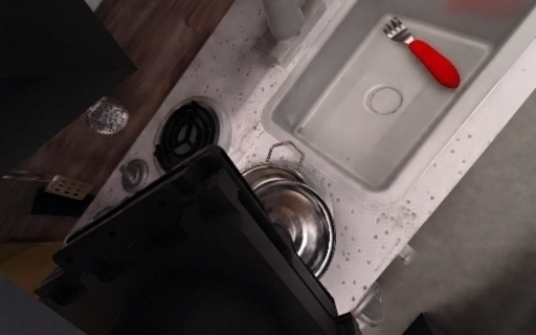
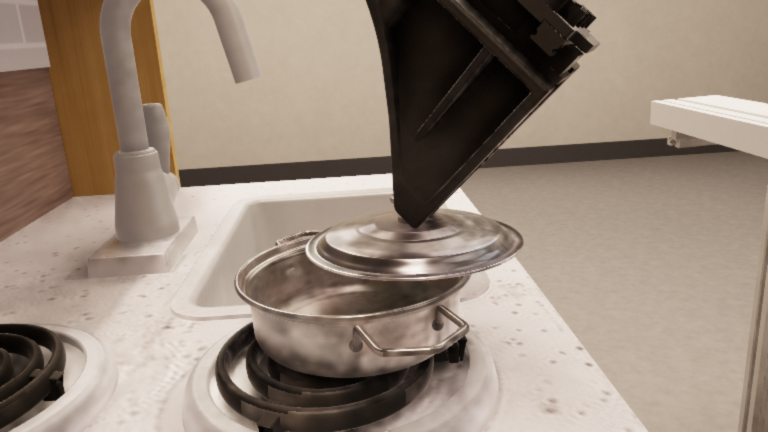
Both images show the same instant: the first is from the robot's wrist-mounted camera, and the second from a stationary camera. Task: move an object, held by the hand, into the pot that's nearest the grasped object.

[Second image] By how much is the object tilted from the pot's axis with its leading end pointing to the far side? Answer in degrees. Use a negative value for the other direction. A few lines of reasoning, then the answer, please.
Leading end at (413, 242)
10 mm back along its center line: (412, 219)
If it were straight, that would be at (412, 219)
The difference has a component of 0.1 px to the far side
At about 0.7 px/mm, that's 0.1 / 0.7 = 0.1 mm
Its back end leans asin(0.1 / 10) = 1° that way, so its leading end points to the near side
Final answer: -1
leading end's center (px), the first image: (279, 233)
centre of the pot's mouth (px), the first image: (262, 214)
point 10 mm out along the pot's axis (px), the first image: (257, 213)
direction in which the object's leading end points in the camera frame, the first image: [0.39, 0.25, 0.88]
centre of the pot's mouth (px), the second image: (353, 265)
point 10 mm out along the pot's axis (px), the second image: (352, 243)
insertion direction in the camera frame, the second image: [0.05, 0.96, 0.28]
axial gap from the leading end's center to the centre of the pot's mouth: 8.4 mm
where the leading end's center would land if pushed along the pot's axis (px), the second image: (414, 261)
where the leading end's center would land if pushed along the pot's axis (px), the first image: (283, 233)

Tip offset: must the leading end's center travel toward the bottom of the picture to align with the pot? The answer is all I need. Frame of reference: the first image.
no

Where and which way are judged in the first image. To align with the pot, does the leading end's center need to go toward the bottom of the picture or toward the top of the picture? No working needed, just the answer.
up
